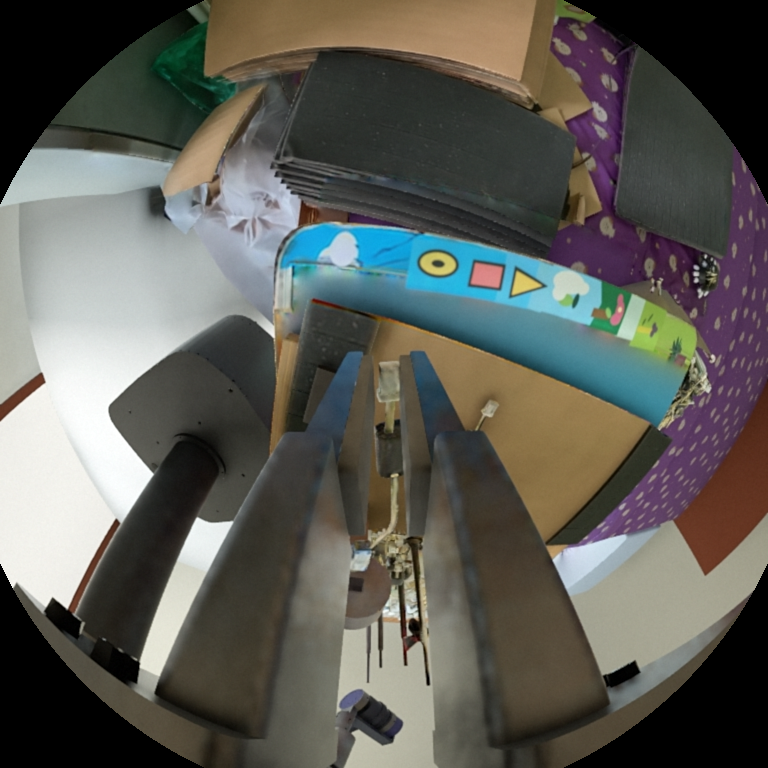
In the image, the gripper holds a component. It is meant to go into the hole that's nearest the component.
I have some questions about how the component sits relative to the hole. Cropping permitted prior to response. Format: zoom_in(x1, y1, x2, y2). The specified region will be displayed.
zoom_in(300, 530, 400, 630)
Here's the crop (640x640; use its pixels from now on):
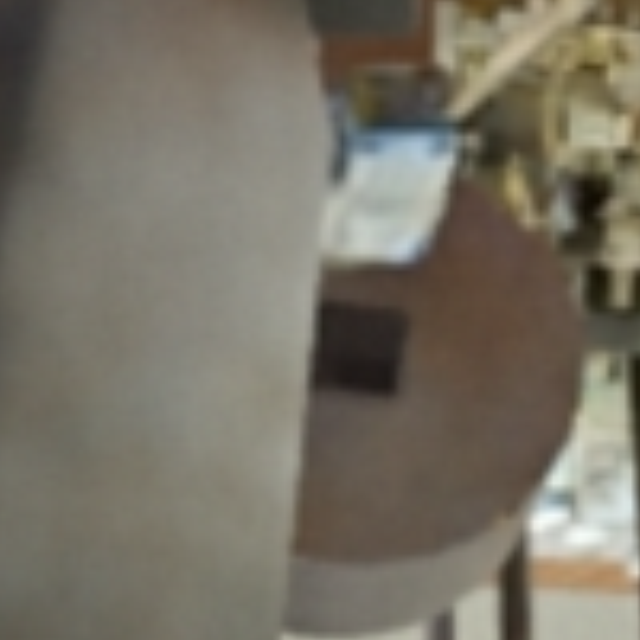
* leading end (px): [363, 226]
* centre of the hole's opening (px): [344, 347]
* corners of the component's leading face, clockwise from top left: [299, 194], [411, 182], [428, 258], [314, 271]
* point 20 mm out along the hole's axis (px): [356, 282]
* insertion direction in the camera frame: [-0.14, 0.86, 0.49]
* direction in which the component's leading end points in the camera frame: [-0.16, 0.86, 0.49]
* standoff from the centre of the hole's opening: 27 mm
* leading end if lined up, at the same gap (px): [361, 256]
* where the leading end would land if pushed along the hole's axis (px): [346, 320]

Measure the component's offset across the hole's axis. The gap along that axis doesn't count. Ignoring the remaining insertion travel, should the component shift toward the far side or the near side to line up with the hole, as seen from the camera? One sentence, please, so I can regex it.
It should shift toward the near side.

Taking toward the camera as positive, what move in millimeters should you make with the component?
3 mm

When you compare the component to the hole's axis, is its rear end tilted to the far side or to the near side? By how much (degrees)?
0 degrees

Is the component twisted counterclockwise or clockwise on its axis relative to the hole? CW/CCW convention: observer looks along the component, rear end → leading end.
counterclockwise

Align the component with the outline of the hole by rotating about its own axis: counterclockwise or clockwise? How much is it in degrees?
16 degrees clockwise
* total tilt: 1 degree
